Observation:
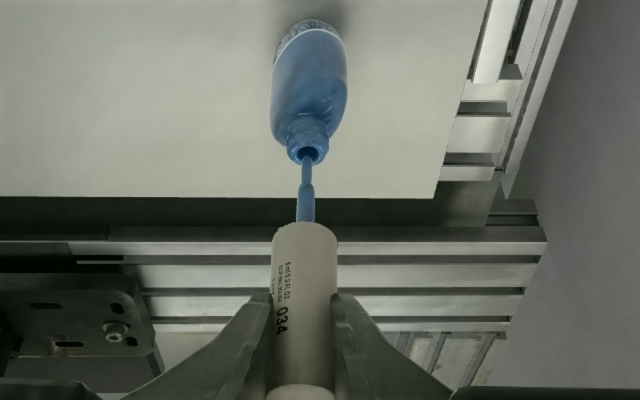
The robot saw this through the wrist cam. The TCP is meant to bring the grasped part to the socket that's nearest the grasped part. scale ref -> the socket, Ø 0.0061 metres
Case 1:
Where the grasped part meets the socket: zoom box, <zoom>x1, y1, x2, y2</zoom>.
<zoom>250, 120, 380, 250</zoom>
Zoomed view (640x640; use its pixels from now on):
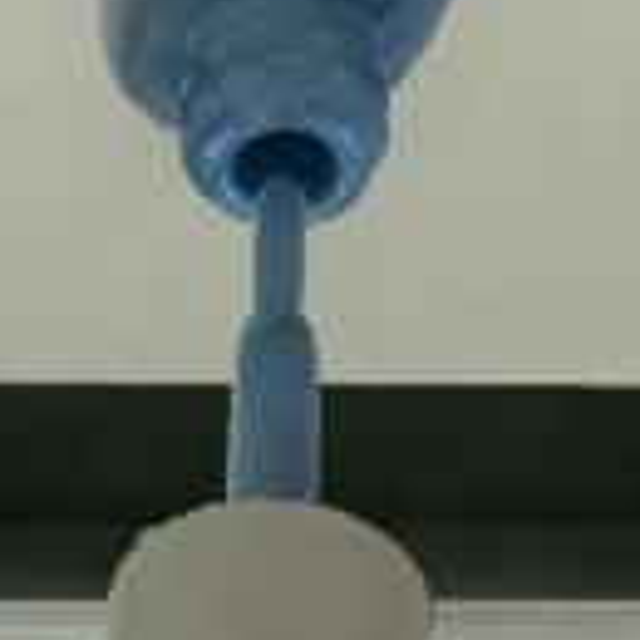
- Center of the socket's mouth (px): [284, 170]
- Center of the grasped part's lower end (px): [281, 180]
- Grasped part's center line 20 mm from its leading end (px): [274, 415]
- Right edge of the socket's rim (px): [336, 170]
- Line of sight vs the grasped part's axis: 40 degrees
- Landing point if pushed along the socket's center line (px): [281, 168]
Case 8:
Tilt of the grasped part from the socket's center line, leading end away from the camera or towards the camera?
Away
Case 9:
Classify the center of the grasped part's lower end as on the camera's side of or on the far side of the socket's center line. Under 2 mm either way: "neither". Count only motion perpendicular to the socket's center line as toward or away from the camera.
neither
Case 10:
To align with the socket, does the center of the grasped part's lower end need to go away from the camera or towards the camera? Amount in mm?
0.2 mm away
